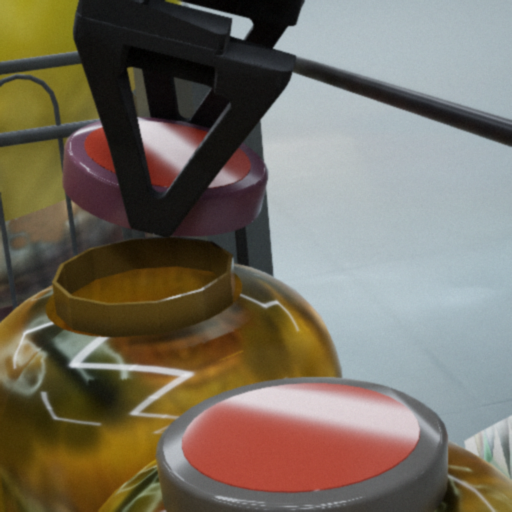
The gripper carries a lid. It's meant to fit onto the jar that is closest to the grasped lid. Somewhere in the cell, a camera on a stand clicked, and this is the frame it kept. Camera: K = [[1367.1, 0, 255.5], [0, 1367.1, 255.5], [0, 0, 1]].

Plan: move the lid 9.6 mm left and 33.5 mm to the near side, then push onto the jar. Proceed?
Not yet. Swing the lid's top 13 degrees left and 6 degrees to the far side, pivoting on its lower end. Then make that move, and guide it straight on.
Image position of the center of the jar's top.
(143, 268)
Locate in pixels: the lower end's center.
(162, 191)
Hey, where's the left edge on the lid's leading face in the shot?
(61, 180)
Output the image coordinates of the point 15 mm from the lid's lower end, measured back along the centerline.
(168, 153)
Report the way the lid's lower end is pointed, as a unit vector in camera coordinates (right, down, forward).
[-0.16, 0.89, 0.43]
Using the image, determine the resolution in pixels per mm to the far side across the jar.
1.1
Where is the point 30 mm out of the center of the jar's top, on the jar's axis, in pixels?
(134, 185)
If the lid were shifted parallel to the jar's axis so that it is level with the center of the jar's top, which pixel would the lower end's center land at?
(166, 232)
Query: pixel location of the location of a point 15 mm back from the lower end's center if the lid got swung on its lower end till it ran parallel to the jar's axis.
(158, 151)
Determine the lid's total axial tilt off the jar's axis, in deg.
14 degrees
